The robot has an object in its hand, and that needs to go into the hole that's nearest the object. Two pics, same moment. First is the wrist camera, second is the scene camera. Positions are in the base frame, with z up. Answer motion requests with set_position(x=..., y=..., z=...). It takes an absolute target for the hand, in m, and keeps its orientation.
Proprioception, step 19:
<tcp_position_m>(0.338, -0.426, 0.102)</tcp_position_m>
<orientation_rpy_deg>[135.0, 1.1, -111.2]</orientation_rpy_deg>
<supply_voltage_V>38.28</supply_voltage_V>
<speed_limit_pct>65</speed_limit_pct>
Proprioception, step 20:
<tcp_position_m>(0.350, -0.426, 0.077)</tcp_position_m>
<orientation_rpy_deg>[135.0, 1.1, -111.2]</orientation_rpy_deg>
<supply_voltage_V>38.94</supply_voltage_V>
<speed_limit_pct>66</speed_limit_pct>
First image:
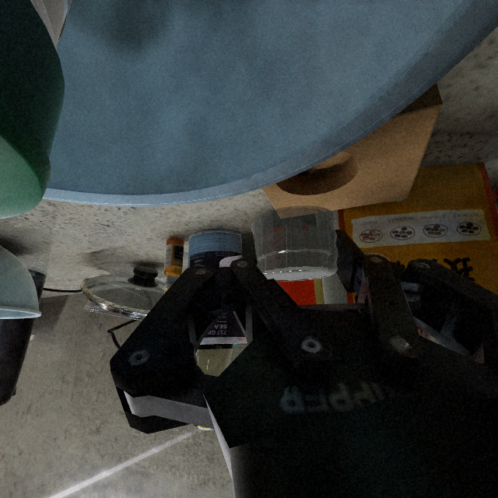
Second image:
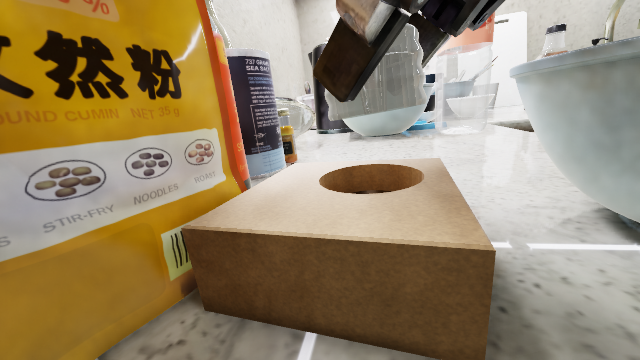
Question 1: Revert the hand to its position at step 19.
set_position(x=0.338, y=-0.426, z=0.102)
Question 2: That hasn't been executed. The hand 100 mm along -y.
set_position(x=0.350, y=-0.526, z=0.077)
